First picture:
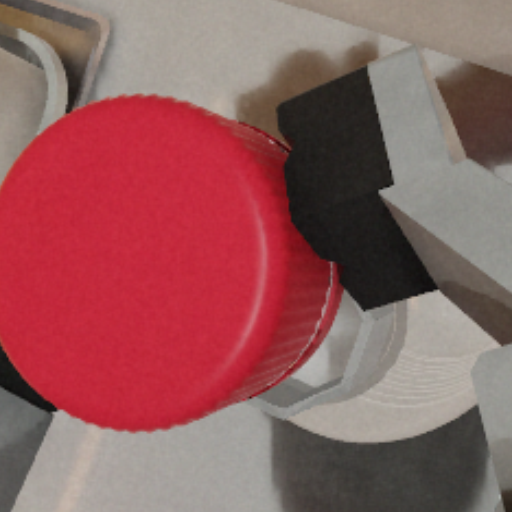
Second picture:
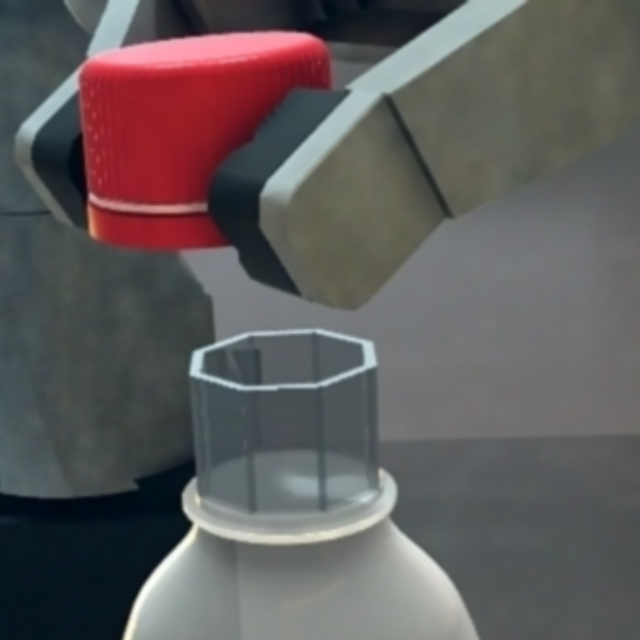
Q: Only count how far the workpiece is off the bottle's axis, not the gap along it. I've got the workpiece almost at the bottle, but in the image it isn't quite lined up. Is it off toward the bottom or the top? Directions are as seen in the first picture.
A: top

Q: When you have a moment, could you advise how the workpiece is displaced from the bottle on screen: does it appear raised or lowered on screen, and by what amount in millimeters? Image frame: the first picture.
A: Raised, 8.9 mm

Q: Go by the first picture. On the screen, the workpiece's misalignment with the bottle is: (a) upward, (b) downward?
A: (a) upward
